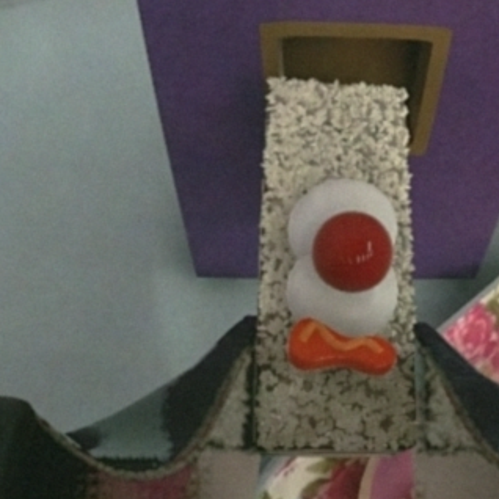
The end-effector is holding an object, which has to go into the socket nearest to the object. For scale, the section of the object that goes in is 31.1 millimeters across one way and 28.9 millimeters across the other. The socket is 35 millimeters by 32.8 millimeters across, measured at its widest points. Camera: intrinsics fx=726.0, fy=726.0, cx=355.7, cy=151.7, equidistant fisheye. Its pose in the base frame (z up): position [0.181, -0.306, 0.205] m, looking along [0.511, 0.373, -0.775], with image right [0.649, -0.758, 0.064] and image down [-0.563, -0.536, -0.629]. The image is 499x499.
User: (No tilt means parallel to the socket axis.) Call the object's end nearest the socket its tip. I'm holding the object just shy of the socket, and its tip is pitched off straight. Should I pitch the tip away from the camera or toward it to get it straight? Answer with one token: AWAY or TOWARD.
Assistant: AWAY
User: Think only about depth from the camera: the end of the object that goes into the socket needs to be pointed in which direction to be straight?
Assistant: Away from the camera
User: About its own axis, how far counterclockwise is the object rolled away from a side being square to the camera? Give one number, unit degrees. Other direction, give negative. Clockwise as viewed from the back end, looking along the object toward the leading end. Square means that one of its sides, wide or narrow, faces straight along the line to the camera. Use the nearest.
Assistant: -6
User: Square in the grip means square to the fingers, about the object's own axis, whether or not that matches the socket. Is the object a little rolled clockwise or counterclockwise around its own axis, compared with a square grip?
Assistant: clockwise
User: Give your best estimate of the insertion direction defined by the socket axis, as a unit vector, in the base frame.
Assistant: [0.74, 0.68, 0.00]
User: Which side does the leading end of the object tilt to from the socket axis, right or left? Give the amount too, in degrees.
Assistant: 1° right
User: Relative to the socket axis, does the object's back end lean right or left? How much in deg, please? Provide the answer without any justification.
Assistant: 1° left
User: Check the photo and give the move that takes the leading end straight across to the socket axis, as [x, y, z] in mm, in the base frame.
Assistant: [3.3, -3.6, 0.2]
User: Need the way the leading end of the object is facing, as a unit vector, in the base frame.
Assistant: [0.72, 0.66, 0.21]
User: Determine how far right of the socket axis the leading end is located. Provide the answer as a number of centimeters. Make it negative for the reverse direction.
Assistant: -0.5
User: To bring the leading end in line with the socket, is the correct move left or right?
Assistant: right
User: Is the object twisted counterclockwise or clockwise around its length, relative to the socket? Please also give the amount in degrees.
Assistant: 4° clockwise
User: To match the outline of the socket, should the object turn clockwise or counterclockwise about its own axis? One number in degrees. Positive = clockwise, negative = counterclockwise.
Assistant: -4
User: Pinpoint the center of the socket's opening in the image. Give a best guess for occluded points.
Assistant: [351, 94]
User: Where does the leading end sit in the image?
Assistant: [329, 114]
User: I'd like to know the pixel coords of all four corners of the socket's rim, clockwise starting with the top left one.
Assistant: [277, 35], [433, 39], [413, 145], [280, 143]
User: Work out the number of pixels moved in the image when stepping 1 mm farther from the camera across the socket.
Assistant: 3.1
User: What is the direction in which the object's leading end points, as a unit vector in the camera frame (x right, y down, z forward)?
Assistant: [-0.01, -0.89, 0.45]
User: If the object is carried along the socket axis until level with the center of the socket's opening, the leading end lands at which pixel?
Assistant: [329, 94]
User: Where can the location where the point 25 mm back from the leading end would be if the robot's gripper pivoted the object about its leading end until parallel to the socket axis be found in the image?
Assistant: [330, 208]
